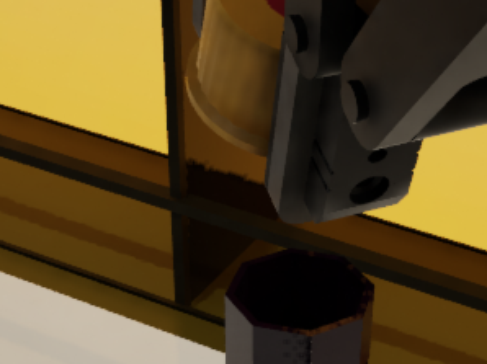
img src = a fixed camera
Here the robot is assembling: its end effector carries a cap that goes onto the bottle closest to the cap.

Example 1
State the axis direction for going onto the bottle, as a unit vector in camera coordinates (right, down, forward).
[-0.04, 0.83, 0.56]

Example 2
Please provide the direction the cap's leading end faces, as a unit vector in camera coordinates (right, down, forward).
[-0.21, 0.62, 0.76]

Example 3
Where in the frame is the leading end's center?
[284, 88]

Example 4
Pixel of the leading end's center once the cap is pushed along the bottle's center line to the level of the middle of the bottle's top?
[282, 252]

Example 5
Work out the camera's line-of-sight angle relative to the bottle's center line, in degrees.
54°

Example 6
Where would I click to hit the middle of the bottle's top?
[300, 289]

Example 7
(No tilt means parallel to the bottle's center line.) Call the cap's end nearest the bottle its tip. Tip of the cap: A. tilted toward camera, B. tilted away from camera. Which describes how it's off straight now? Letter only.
B

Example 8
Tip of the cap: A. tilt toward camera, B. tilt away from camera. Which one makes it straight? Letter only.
A

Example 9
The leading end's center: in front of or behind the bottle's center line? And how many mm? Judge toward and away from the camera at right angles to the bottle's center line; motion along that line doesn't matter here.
behind, 11.0 mm

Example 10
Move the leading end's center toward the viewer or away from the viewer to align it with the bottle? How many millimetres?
toward, 11.0 mm
